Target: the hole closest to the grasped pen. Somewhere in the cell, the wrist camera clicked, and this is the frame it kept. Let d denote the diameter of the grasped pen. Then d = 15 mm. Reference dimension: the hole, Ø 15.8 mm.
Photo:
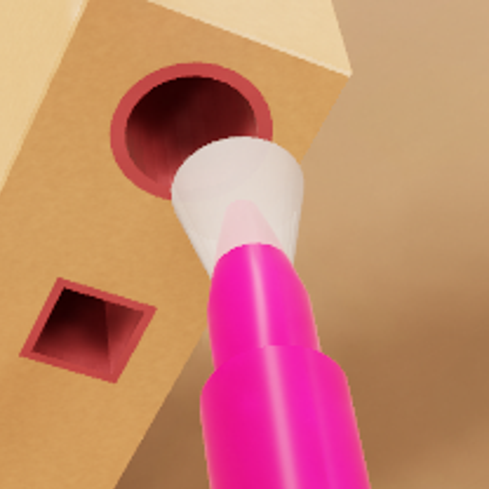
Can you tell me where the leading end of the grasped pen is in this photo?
[235, 180]

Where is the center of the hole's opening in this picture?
[191, 134]

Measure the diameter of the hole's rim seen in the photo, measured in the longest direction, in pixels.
133

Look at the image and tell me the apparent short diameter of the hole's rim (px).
112

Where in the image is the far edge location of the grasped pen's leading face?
[243, 227]

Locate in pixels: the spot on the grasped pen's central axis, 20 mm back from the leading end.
[256, 298]

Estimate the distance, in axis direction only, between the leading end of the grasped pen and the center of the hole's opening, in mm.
14

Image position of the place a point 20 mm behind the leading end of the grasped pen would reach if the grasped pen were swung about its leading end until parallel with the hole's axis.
[255, 288]

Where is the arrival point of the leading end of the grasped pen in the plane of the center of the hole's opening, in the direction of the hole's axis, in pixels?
[223, 114]

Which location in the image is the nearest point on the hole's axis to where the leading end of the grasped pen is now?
[201, 200]

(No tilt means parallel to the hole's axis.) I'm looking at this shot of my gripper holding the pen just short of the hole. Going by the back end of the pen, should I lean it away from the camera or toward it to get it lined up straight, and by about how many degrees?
Toward the camera, 4°

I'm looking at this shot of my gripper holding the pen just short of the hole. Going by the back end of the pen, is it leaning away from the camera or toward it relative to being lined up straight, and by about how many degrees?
Away from the camera, 4°

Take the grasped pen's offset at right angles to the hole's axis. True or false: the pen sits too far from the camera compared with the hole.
False

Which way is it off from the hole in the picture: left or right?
Right
